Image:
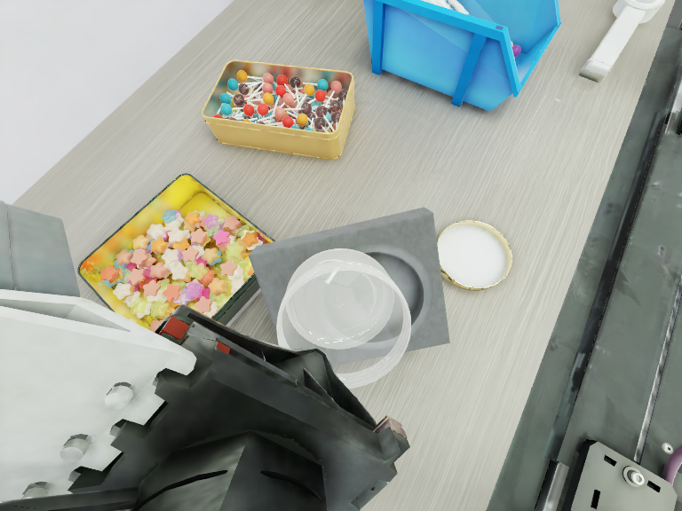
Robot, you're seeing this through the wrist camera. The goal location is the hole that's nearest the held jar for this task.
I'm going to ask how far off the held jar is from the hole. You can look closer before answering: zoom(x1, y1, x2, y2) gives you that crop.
zoom(150, 140, 440, 430)
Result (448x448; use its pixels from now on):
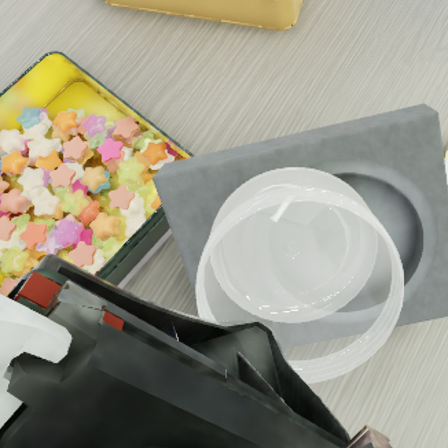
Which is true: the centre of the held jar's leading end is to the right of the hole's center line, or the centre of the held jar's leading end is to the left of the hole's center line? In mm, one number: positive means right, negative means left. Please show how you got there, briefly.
Leading end at (293, 242), hole at (345, 246)
Gap along the axis ≈ 9.7 mm
Pushed straight in, it lands at (293, 234)
Its miss has a component of 49.9 px left
Scale that way ≈ 1.91 px/mm
Offset = 49.9 / 1.91 = 26.1 mm
Answer: -26.1
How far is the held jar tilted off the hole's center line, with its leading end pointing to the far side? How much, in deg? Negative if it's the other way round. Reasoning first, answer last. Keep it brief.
If it were straight, the held jar would be seen about 28° from end-on
It's seen about 24° from end-on
Its back end leans 28 - 24 = 4° to the near side, so its leading end points to the far side
Answer: 4
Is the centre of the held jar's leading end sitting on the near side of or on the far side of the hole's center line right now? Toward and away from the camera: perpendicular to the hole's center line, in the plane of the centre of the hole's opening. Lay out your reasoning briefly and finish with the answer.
Leading end at (293, 242), hole at (345, 246)
Gap along the axis ≈ 9.7 mm
Pushed straight in, it lands at (293, 234)
Its miss has a component of 18.3 px to the near side
Scale that way ≈ 1.7 px/mm
Offset = 18.3 / 1.7 = 10.8 mm
Answer: Near side
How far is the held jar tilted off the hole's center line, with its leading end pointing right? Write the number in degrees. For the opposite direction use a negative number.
-4
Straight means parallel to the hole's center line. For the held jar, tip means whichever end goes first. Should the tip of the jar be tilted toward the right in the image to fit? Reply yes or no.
yes
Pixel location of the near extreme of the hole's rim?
(337, 173)
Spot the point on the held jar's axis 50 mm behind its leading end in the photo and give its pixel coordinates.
(301, 294)
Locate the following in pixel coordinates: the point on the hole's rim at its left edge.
(267, 255)
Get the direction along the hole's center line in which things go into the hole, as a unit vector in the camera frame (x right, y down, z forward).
[-0.01, -0.34, 0.94]
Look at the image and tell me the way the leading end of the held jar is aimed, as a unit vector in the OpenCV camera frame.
[-0.07, -0.27, 0.96]
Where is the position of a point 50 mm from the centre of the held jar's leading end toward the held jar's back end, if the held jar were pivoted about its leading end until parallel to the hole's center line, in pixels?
(293, 302)
